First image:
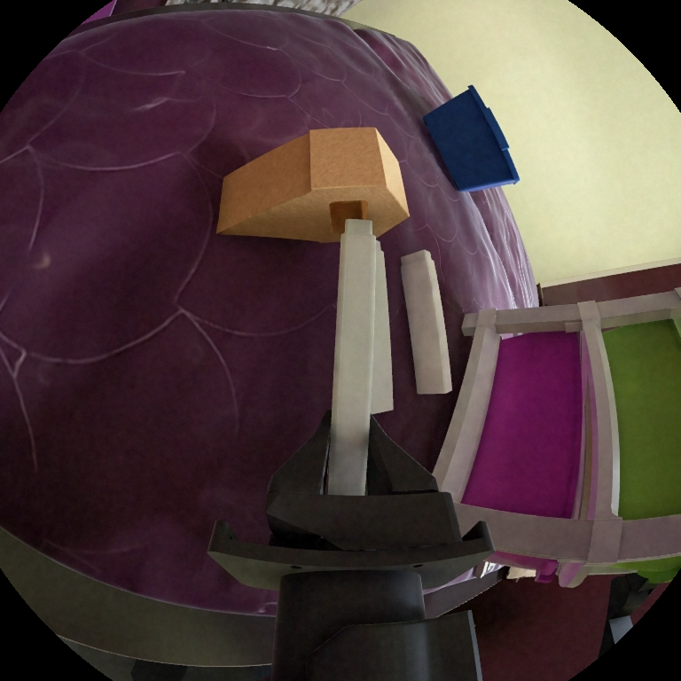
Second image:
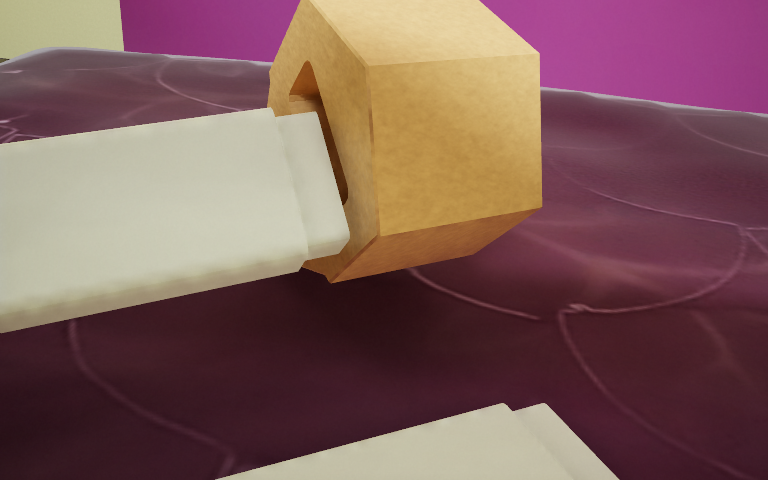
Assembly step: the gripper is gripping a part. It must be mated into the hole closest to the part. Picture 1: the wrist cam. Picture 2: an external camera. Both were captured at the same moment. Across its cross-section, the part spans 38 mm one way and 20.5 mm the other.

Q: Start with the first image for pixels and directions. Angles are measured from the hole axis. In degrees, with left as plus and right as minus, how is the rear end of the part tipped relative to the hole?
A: +7°
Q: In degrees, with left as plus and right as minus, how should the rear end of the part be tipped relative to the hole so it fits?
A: -7°
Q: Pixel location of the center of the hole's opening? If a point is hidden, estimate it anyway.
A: (348, 218)
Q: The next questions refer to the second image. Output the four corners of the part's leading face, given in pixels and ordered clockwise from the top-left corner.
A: (315, 108), (351, 237), (337, 255), (304, 135)
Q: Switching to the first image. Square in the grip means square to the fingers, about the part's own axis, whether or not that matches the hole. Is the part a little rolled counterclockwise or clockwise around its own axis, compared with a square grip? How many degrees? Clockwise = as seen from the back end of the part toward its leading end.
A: Counterclockwise, 1°
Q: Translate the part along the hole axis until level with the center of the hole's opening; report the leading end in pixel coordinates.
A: (356, 228)
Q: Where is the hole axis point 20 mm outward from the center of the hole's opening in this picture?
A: (350, 247)
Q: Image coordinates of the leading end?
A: (357, 232)
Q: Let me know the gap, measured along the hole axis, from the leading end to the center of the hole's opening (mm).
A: 3 mm
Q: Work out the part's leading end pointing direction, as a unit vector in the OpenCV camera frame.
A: [0.05, -0.99, 0.11]
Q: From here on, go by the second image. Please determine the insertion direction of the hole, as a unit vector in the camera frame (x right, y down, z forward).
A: [0.89, -0.16, 0.43]
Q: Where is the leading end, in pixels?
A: (326, 183)
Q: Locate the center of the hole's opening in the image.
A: (316, 143)
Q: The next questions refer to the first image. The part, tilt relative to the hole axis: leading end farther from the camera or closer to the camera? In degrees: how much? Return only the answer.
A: Farther, 1°
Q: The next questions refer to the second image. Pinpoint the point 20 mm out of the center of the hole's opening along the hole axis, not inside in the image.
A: (242, 152)
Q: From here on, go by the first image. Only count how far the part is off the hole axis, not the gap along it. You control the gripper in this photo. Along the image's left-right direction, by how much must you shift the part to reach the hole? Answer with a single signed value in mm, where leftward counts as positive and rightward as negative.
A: +5 mm
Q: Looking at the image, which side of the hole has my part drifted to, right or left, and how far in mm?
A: Right, 5 mm
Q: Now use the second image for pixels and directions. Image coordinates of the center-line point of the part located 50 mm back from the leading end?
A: (119, 219)
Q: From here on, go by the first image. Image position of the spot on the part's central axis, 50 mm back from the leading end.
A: (354, 305)
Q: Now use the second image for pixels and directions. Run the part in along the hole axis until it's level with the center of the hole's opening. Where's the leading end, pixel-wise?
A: (337, 182)
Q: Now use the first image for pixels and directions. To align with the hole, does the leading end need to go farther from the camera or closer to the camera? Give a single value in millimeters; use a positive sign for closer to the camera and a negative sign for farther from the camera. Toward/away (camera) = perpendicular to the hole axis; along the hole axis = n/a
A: 14
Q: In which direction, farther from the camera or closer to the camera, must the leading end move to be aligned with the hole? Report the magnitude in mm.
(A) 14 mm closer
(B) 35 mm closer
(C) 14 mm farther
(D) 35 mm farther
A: A
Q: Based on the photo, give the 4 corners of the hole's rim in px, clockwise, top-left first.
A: (328, 202), (368, 200), (364, 232), (331, 234)
